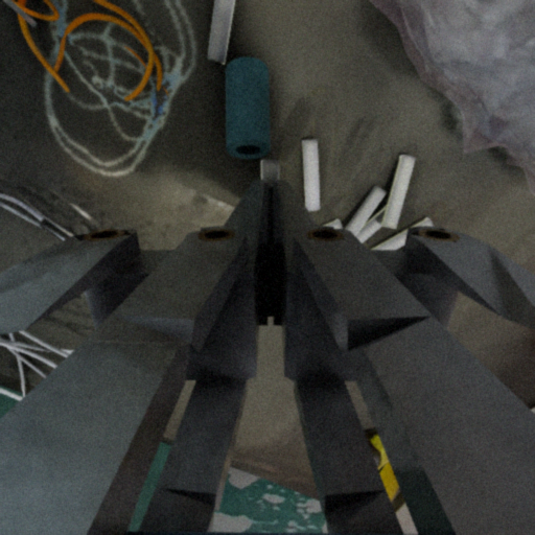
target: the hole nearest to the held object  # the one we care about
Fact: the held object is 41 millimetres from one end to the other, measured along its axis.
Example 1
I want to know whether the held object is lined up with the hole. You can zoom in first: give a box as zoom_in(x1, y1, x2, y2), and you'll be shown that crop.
zoom_in(200, 110, 320, 230)
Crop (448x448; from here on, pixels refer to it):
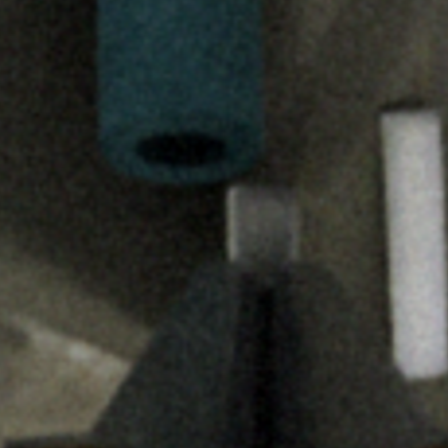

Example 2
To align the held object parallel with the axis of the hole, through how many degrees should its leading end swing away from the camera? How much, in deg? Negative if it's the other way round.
+20

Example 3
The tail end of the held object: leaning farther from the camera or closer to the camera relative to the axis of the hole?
farther

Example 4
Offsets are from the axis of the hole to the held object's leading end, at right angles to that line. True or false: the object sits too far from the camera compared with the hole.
True

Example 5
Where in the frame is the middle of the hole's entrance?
(182, 150)

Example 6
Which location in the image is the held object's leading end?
(262, 185)

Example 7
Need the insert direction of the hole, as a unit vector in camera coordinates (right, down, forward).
[-0.02, -1.00, 0.06]

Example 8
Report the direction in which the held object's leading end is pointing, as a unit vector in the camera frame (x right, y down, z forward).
[-0.01, -0.96, -0.28]

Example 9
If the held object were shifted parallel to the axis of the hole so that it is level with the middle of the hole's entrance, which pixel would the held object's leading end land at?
(262, 155)
